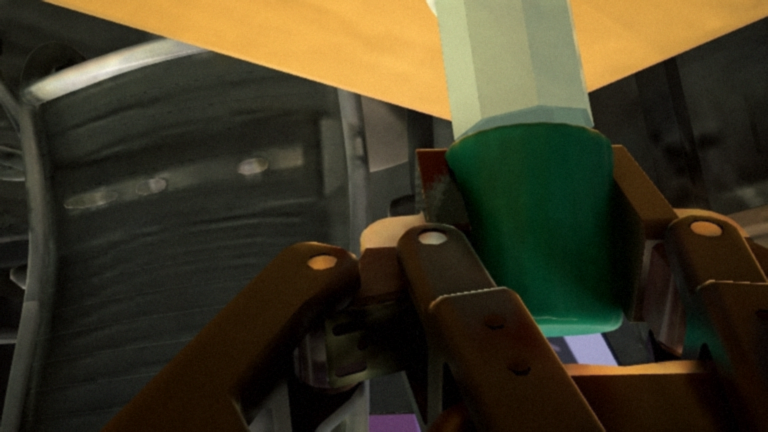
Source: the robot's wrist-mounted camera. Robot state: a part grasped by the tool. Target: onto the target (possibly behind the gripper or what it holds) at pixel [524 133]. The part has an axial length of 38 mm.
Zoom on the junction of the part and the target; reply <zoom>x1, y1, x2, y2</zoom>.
<zoom>410, 40, 710, 340</zoom>
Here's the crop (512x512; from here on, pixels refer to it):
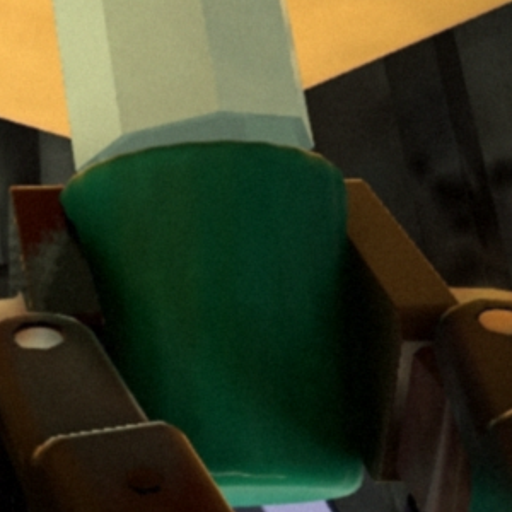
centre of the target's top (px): (195, 159)
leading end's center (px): (199, 184)
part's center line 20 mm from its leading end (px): (207, 343)
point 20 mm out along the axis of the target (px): (222, 318)
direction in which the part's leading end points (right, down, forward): [-0.01, -0.97, 0.23]
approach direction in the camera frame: [-0.11, -0.96, 0.26]
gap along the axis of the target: 2.3 mm
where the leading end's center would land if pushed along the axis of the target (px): (196, 167)
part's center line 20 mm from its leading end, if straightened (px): (226, 341)
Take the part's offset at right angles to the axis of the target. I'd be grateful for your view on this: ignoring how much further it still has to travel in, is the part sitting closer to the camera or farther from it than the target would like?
farther
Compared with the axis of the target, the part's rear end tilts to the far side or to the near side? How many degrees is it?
0°
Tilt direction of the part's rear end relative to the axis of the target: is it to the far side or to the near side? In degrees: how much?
0°
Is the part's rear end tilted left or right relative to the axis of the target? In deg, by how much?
6° left
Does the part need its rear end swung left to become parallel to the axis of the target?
no
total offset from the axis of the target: 2.6 mm
